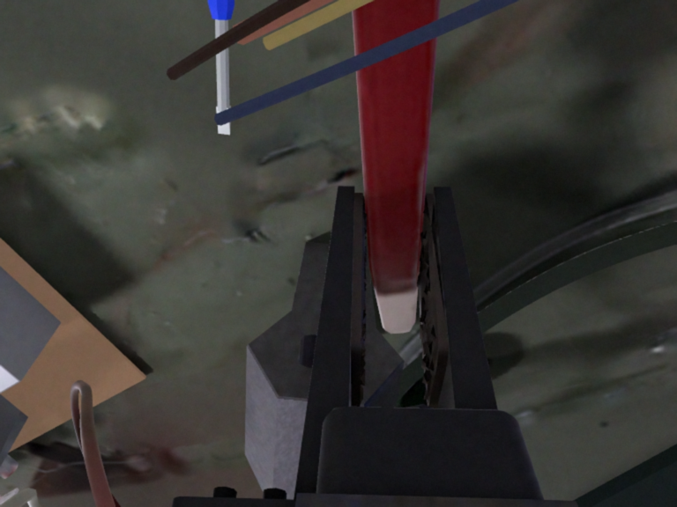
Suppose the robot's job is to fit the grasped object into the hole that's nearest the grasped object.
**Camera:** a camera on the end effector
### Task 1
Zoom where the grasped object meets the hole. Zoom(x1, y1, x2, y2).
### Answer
zoom(200, 110, 520, 430)
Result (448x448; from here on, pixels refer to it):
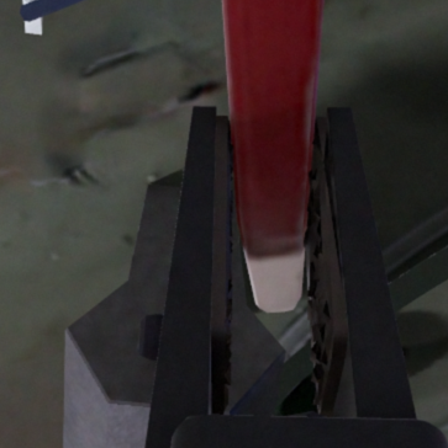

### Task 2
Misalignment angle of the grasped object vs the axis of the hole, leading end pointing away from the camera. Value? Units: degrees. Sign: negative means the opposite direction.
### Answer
2

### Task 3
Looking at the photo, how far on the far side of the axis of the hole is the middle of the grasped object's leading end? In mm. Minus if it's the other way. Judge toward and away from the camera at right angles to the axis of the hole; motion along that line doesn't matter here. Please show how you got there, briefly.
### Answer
Leading end at (276, 296), hole at (176, 338)
Gap along the axis ≈ 17.2 mm
Pushed straight in, it lands at (264, 362)
Its miss has a component of 11.1 px toward the camera
Scale that way ≈ 3.12 px/mm
Offset = 11.1 / 3.12 = 3.6 mm
Answer: -3.6

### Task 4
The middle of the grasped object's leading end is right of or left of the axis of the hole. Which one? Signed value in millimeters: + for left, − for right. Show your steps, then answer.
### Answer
Leading end at (276, 296), hole at (176, 338)
Gap along the axis ≈ 17.2 mm
Pushed straight in, it lands at (264, 362)
Its miss has a component of 91.1 px right
Scale that way ≈ 4.76 px/mm
Offset = 91.1 / 4.76 = 19.1 mm
Answer: -19.1

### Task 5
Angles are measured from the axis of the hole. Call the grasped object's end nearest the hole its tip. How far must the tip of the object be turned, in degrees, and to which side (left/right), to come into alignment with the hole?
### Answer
9 degrees, left

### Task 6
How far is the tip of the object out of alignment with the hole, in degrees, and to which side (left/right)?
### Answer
9 degrees, right
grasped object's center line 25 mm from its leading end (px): (273, 189)
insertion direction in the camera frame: [-0.09, 0.85, 0.52]
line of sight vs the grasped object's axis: 51°
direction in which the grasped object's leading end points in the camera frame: [0.07, 0.84, 0.53]
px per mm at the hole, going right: 4.7
